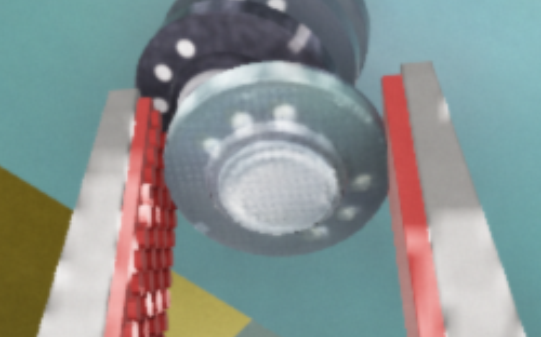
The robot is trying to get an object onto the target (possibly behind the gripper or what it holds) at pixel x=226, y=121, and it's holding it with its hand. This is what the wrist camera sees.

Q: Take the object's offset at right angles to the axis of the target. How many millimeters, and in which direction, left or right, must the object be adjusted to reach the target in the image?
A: 9.8 mm, left

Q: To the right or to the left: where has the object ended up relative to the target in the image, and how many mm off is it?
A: To the right, 9.8 mm

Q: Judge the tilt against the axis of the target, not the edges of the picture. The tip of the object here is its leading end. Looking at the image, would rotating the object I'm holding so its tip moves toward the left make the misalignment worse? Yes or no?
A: Yes

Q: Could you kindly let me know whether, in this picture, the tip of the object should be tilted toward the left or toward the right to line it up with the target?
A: The tip should be tilted toward the right.
